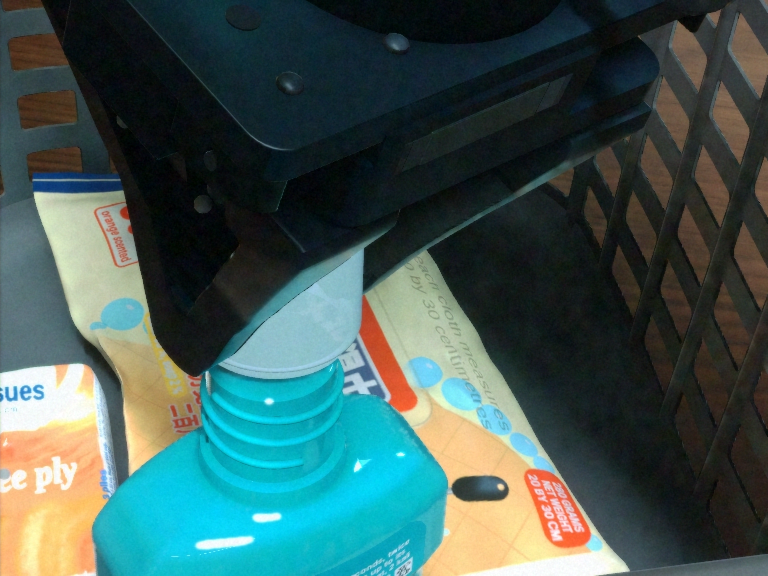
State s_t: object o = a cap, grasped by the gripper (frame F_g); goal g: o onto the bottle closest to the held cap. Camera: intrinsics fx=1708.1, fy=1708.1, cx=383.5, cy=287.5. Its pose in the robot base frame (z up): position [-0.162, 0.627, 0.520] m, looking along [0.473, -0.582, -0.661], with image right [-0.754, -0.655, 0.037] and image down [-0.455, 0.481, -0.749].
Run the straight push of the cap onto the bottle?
Not yet. Swing the cap's back end 5 deg nearer to the camera, pivoting on its lower end. Move the cap 0.26 cm nearer to the camera. Then guide it straight on.
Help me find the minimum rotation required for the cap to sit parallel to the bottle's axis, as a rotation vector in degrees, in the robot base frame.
[-5, -3, 0]
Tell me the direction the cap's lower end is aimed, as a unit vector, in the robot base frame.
[-0.05, 0.09, -0.99]
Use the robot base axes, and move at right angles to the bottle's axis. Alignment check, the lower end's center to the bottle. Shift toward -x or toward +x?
-x
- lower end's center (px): (272, 330)
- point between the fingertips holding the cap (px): (261, 308)
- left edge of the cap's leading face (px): (196, 329)
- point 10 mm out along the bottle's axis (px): (271, 313)
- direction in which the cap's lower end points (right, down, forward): [-0.06, 0.81, 0.58]
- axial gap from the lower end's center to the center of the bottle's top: 0.30 cm
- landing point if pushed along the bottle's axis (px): (273, 342)
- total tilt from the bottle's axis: 6 deg
